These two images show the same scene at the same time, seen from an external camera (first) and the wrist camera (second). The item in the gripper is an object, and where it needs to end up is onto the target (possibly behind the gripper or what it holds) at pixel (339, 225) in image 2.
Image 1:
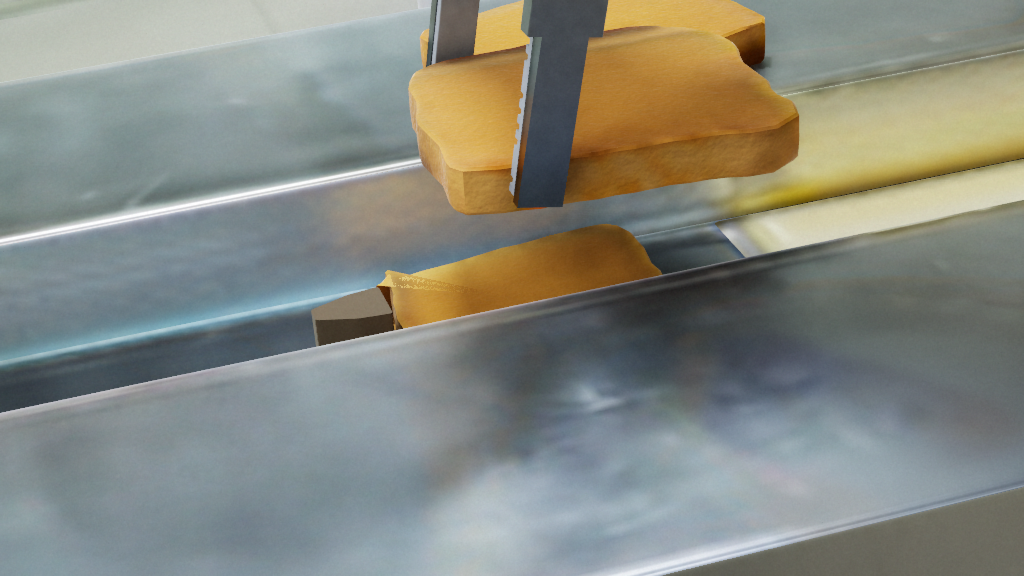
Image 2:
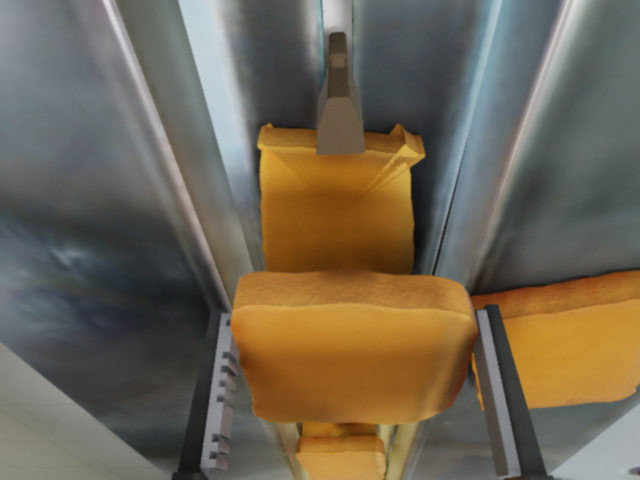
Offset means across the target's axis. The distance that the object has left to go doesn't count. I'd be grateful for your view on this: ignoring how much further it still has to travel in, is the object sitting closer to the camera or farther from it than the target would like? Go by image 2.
farther

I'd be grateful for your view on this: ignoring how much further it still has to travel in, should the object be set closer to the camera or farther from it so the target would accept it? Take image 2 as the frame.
closer

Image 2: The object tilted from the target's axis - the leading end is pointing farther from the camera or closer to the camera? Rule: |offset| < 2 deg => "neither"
neither

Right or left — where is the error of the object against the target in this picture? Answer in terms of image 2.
Right

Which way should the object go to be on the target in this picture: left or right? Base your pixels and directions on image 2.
left
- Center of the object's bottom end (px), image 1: (591, 136)
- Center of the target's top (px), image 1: (528, 294)
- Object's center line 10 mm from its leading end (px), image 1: (590, 101)
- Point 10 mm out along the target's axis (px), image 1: (526, 262)
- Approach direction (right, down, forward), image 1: [0.07, 0.87, 0.48]
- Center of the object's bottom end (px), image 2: (352, 344)
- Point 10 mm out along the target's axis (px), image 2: (339, 243)
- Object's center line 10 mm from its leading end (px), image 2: (352, 370)
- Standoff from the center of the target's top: 41.3 mm
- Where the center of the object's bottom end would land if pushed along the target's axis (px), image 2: (349, 260)
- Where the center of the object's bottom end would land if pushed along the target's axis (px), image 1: (599, 271)
